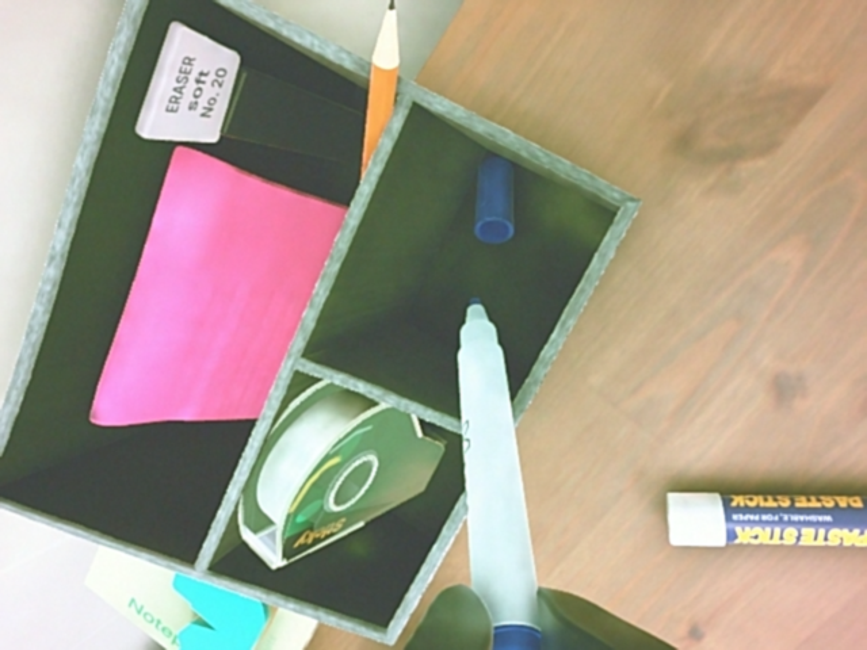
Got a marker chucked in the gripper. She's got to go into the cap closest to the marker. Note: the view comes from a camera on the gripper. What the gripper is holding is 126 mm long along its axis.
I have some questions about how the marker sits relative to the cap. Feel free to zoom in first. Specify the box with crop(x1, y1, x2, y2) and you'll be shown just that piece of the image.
crop(340, 190, 590, 440)
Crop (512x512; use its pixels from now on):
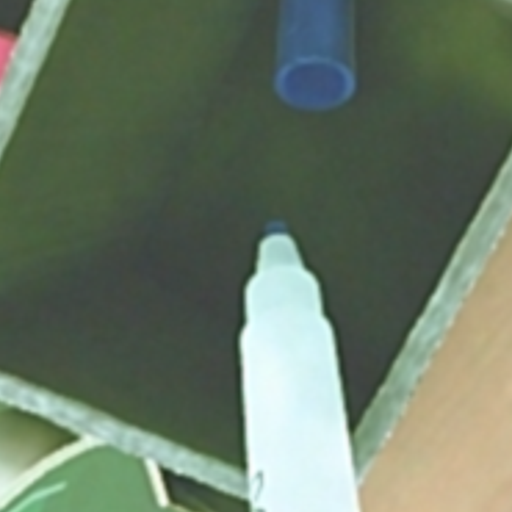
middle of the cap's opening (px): (314, 85)
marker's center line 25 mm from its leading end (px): (284, 321)
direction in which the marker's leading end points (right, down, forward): [-0.01, -0.64, 0.77]
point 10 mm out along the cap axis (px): (313, 126)
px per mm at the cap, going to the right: 5.3
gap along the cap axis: 33 mm
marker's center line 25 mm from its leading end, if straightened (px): (269, 350)
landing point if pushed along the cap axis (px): (282, 85)
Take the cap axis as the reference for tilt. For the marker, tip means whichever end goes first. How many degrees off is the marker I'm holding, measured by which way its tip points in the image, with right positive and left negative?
-6°
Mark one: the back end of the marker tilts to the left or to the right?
right
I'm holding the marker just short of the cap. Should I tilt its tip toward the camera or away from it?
Toward the camera.
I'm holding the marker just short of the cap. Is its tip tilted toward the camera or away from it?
Away from the camera.
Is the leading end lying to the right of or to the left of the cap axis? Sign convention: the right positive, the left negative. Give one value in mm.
-6
